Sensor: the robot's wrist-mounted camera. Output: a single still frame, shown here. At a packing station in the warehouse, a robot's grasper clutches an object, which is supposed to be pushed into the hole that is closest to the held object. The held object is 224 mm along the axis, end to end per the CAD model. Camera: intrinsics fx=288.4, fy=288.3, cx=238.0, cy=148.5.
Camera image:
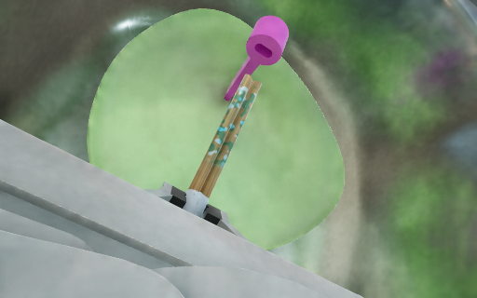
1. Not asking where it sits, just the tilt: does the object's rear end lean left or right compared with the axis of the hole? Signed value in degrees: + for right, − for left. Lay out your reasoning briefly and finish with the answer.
Leading end at (253, 79)
50 mm back along its center line: (225, 138)
If it were straight, that would be at (230, 133)
The difference has a component of 3.3 px left
At about 1.6 px/mm, that's 3.3 / 1.6 = 2.1 mm
Its rear end leans asin(2.1 / 50) = 2° that way, so its leading end points right
Answer: -2
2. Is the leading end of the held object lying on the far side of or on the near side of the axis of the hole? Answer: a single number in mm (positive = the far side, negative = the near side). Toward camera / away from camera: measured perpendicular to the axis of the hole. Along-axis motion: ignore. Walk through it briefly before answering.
Leading end at (253, 79), hole at (263, 50)
Gap along the axis ≈ 31.5 mm
Pushed straight in, it lands at (265, 51)
Its miss has a component of 0.2 px to the far side
Scale that way ≈ 1.08 px/mm
Offset = 0.2 / 1.08 = 0.2 mm
Answer: 0.2
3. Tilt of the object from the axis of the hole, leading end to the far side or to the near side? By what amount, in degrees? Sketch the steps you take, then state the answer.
If it were straight, the object would be seen about 45° from end-on
It's seen about 54° from end-on
Its rear end leans 54 - 45 = 9° to the far side, so its leading end points to the near side
Answer: Near side, 9°
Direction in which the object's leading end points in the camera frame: [0.38, -0.84, 0.38]
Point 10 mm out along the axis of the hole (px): (259, 59)
